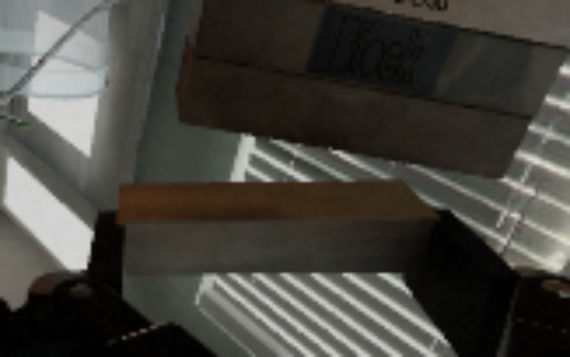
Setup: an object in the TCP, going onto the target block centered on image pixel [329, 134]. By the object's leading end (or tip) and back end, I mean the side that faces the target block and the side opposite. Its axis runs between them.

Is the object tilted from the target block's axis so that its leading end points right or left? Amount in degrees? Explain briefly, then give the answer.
Leading end at [268, 199]
10 mm back along its center line: [265, 235]
If it were straight, that would be at [257, 234]
The difference has a component of 7.8 px right
At about 3.99 px/mm, that's 7.8 / 3.99 = 2.0 mm
Its back end leans asin(2.0 / 10) = 12° that way, so its leading end points left
Answer: left, 12 degrees
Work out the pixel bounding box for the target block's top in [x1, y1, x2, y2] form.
[173, 91, 504, 182]
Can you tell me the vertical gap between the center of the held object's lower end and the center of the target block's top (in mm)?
17.6 mm
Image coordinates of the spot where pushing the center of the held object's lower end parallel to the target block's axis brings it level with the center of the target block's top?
[289, 131]
